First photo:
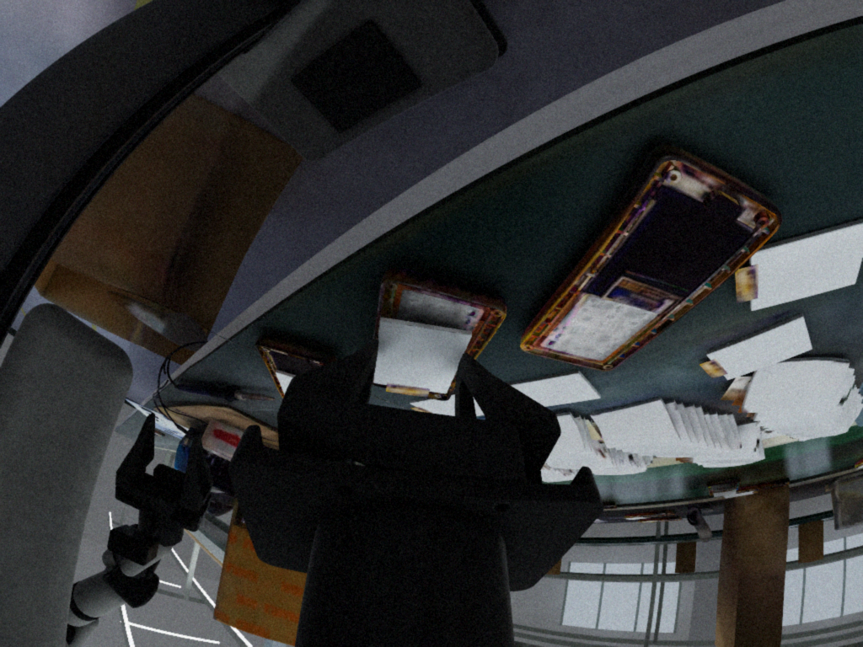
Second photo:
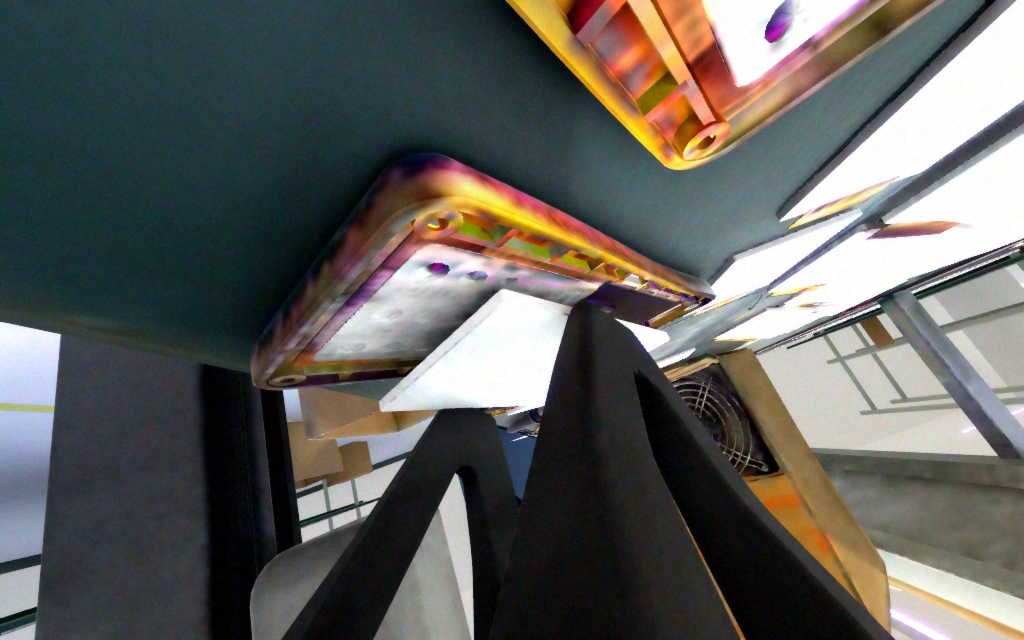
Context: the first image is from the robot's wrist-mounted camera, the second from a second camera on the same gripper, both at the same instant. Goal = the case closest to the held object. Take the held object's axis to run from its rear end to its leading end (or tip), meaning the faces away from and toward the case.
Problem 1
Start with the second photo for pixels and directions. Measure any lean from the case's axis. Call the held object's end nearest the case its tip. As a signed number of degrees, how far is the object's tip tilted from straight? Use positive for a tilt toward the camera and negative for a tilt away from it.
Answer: -9°
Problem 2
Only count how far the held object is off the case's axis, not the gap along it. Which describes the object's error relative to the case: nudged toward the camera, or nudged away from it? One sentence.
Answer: It's nudged toward the camera.
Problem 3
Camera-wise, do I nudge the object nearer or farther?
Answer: farther
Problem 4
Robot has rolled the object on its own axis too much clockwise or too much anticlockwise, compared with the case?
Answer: anticlockwise
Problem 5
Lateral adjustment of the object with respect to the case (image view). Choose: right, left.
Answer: Right
